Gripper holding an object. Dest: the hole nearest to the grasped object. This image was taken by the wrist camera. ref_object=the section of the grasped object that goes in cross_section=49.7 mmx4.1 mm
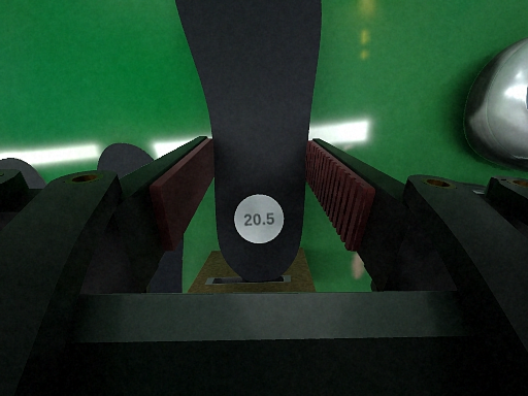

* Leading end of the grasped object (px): (262, 279)
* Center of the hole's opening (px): (248, 279)
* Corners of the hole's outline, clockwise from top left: (214, 278), (283, 275), (284, 281), (211, 283)
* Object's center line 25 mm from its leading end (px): (259, 242)
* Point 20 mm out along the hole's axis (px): (245, 255)
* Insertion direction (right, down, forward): [0.07, 0.97, 0.23]
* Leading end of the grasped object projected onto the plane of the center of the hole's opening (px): (264, 295)
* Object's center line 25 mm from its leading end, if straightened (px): (260, 243)

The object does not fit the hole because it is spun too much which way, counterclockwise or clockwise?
counterclockwise

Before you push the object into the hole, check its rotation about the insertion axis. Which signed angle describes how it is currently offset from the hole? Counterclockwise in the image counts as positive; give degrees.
+4°

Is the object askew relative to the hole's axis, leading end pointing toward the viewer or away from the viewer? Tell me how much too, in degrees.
5° toward

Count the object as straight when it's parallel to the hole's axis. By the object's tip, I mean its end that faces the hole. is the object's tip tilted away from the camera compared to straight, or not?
no

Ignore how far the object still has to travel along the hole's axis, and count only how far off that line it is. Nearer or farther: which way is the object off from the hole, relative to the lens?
Nearer

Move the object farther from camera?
Yes
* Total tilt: 5°
